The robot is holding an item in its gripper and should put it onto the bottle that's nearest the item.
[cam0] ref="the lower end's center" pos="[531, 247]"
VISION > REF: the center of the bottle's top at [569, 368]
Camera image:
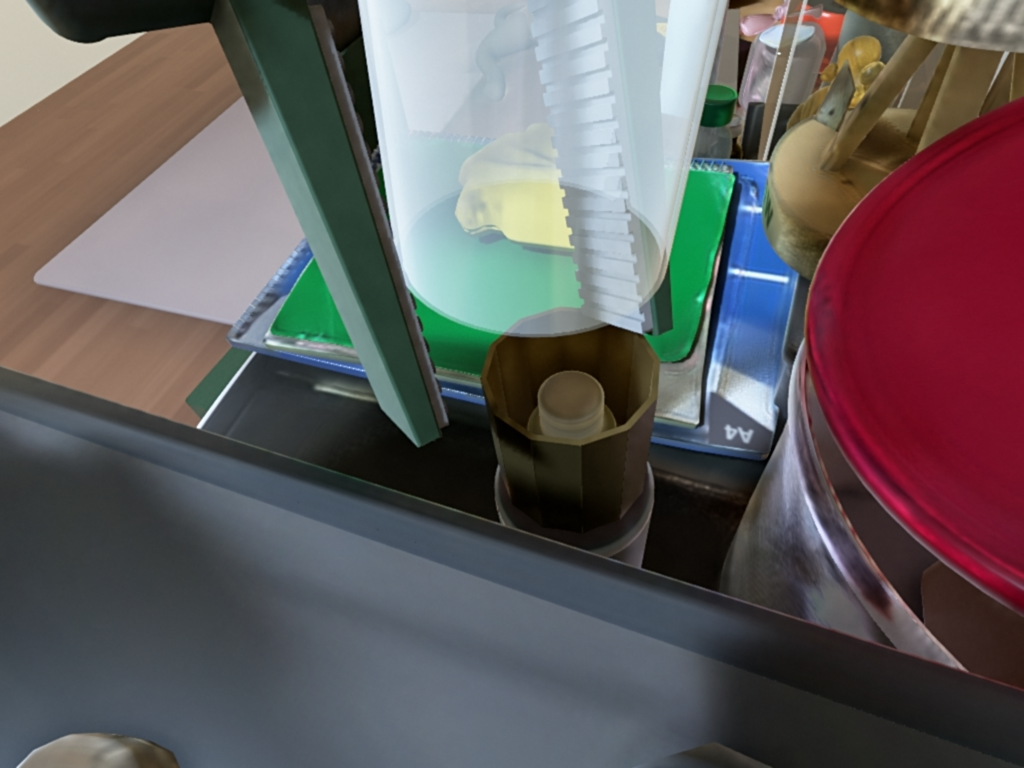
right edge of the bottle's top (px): [659, 363]
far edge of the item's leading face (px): [528, 179]
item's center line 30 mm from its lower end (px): [538, 65]
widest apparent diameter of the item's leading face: 271 px
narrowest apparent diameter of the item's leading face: 158 px
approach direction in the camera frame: [0.10, 0.62, 0.78]
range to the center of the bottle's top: 13.7 cm
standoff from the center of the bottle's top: 38 mm
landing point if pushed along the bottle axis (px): [543, 380]
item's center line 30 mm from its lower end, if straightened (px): [515, 73]
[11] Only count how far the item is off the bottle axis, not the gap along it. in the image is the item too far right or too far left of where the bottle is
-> too far left
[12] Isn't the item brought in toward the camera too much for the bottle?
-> Yes
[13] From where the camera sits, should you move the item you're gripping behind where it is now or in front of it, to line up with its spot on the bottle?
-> Behind
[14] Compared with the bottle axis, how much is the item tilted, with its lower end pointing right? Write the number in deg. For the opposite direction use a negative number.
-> -6
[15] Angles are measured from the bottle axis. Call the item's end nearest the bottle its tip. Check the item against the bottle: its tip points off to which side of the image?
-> Left
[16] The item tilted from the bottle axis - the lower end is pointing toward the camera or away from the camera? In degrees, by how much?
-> toward, 4°
